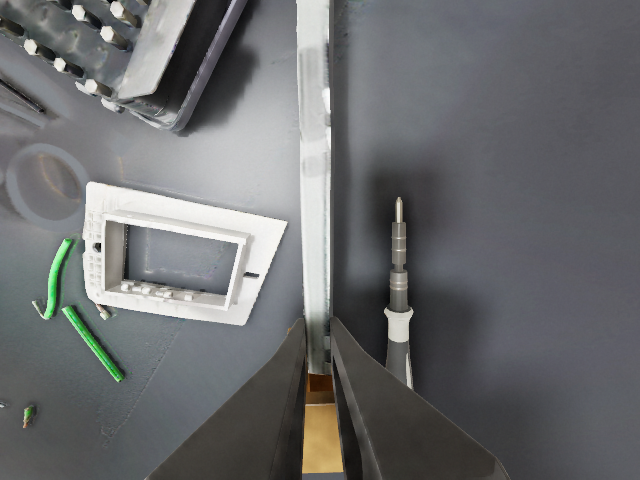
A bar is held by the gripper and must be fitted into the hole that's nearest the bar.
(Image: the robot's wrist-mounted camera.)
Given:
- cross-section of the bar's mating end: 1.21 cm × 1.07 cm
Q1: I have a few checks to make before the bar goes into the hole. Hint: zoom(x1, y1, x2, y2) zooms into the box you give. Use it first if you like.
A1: zoom(250, 260, 400, 410)
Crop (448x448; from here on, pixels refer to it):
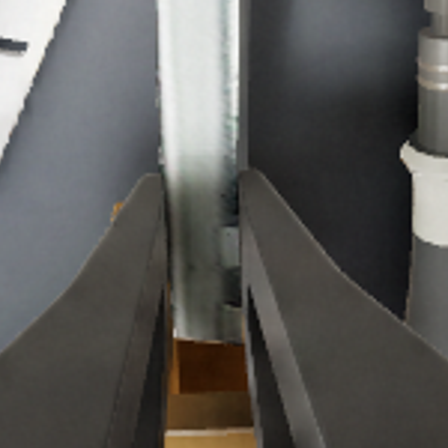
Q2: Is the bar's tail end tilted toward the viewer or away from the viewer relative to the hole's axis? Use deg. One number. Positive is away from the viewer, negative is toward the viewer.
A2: 0
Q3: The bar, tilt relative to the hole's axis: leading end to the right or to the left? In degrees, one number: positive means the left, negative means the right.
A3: 1
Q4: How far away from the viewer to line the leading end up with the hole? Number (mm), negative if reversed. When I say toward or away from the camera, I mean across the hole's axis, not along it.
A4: -4.3
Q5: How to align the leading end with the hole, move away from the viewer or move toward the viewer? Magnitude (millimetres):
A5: 4.3 mm toward
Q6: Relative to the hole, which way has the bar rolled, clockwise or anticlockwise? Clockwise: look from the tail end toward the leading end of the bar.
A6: Clockwise
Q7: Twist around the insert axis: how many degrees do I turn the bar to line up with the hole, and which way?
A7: 9°, counterclockwise
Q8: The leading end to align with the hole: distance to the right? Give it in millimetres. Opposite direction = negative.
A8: 0.0
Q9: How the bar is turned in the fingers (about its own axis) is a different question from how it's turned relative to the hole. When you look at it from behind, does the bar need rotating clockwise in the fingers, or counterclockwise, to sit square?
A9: counterclockwise
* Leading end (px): (213, 319)
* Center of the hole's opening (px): (214, 356)
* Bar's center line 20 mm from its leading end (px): (210, 197)
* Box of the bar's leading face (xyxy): [171, 291, 251, 350]
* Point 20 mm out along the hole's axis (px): (209, 233)
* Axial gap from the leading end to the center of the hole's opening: 2.9 mm
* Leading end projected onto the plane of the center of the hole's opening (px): (213, 336)
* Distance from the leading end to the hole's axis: 4.3 mm
